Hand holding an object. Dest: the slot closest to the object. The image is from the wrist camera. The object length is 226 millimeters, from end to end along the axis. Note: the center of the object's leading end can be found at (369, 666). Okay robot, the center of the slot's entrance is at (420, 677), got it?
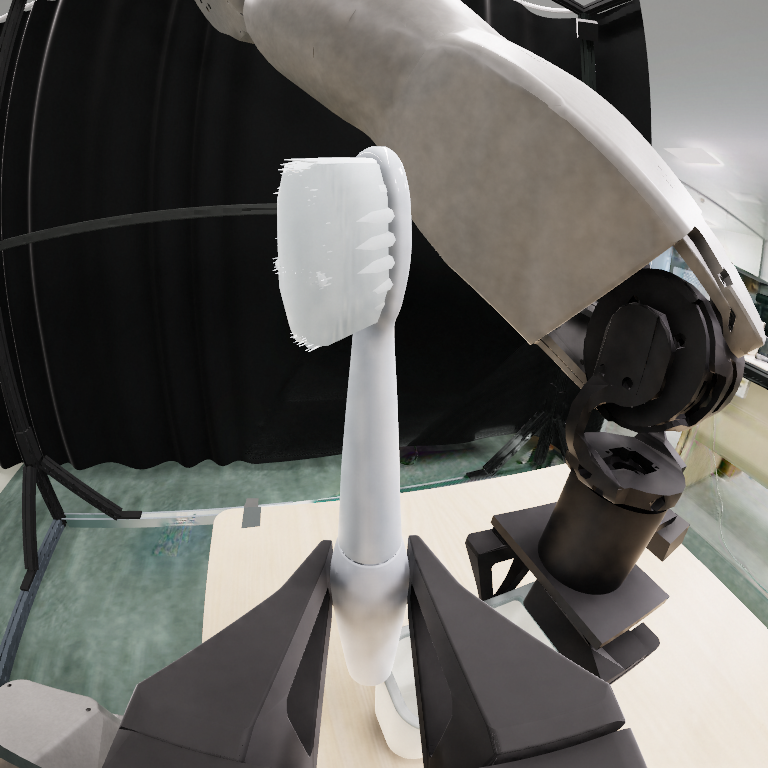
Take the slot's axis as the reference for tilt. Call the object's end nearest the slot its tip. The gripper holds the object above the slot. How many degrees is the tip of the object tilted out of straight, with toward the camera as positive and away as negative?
-12°

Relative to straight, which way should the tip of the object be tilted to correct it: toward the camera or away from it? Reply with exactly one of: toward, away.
toward

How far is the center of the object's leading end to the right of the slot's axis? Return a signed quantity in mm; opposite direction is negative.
-29

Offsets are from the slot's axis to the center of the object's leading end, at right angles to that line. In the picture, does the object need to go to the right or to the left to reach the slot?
It needs to go to the right.

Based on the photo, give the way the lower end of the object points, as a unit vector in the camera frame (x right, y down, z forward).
[-0.03, 0.82, 0.57]

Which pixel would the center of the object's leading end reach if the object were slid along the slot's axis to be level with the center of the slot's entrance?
(369, 674)

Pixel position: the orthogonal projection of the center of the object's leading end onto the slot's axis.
(423, 669)
